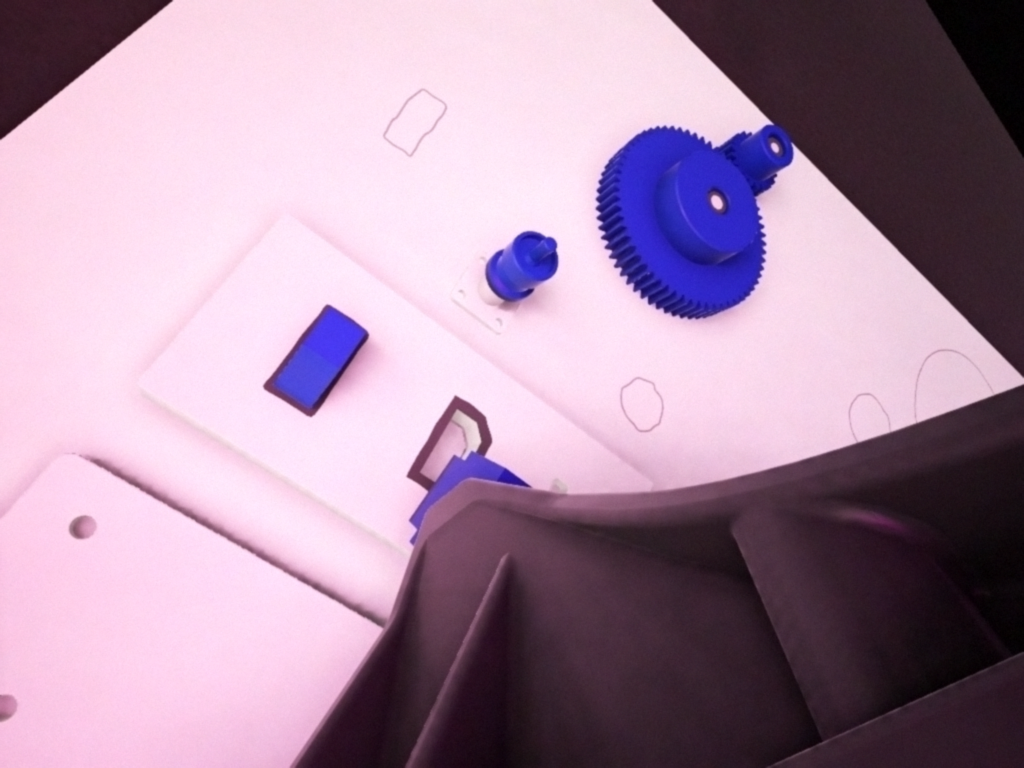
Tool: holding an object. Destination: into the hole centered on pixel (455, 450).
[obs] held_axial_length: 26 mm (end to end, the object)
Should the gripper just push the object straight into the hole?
No. Swing the object's back end 17.4° toward the top of the picture and 5.2° away from the viewer, pivoting on its leading end. Shift the object 9.4 mm toward the top of the picture and 9.2 mm away from the viewer. Then guide it straight in.
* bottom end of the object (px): (445, 496)
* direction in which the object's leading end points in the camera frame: [-0.43, -0.10, 0.90]
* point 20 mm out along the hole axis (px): (491, 438)
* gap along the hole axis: 10.6 mm
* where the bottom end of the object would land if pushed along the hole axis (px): (428, 499)
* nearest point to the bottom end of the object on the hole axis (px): (473, 444)
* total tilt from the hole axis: 18.2°
